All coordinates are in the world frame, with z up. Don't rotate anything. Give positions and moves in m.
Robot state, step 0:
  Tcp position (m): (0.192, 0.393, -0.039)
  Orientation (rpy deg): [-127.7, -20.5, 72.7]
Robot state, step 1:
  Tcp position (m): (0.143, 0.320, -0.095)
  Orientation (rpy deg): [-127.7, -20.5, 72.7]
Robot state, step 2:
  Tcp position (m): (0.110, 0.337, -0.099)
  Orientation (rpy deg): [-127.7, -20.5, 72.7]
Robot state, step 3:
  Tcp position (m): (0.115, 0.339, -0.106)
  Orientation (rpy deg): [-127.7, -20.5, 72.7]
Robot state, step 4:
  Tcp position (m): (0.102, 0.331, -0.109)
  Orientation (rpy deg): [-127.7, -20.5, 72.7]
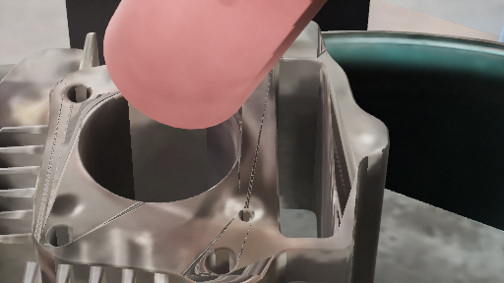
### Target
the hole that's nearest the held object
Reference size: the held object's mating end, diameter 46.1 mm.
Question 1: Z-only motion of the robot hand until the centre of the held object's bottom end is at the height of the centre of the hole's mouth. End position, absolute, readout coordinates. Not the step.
(0.102, 0.331, -0.130)
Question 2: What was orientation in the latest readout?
[-127.7, -20.5, 72.7]
